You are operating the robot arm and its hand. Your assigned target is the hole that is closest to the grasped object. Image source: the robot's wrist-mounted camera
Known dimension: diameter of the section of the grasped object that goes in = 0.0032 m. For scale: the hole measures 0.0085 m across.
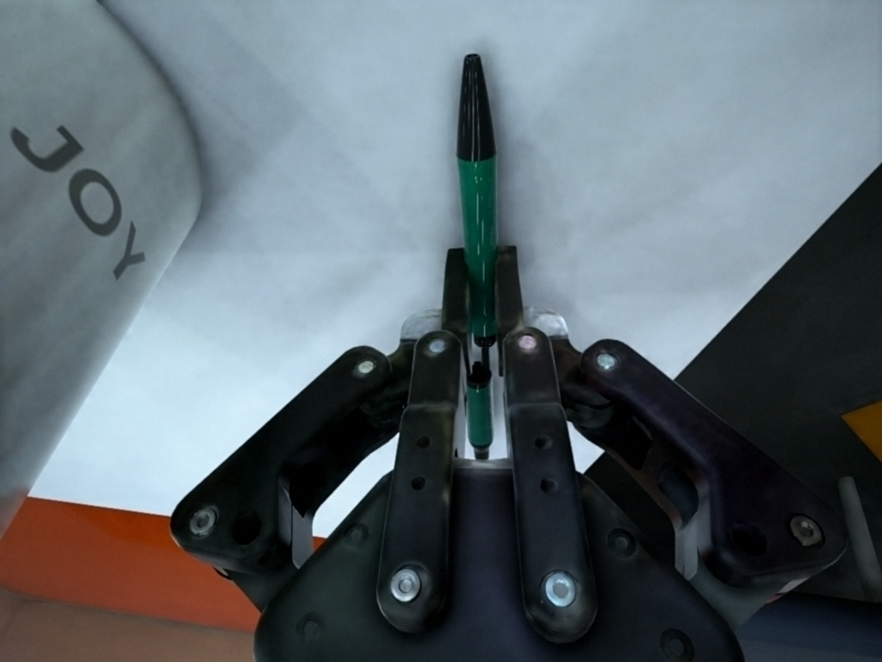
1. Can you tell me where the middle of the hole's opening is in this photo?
[477, 374]

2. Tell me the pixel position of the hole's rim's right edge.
[488, 374]

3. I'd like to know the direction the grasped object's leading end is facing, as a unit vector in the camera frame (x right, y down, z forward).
[0.10, 0.70, 0.71]

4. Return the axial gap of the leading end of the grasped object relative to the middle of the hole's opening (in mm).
0.6 mm

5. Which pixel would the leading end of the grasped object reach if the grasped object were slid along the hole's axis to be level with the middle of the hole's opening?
[486, 368]

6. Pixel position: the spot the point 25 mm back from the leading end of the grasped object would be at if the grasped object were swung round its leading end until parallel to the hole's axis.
[484, 317]

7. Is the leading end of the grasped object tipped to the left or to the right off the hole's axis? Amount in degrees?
0°

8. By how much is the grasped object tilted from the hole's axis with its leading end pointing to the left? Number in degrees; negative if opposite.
0

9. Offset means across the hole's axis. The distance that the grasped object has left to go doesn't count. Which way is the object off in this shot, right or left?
It's off to the right.

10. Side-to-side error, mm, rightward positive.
3.5 mm

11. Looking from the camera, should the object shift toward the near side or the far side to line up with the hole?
Near side

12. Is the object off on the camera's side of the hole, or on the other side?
the other side

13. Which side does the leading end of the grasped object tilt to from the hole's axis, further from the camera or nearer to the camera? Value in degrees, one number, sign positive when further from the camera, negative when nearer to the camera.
4
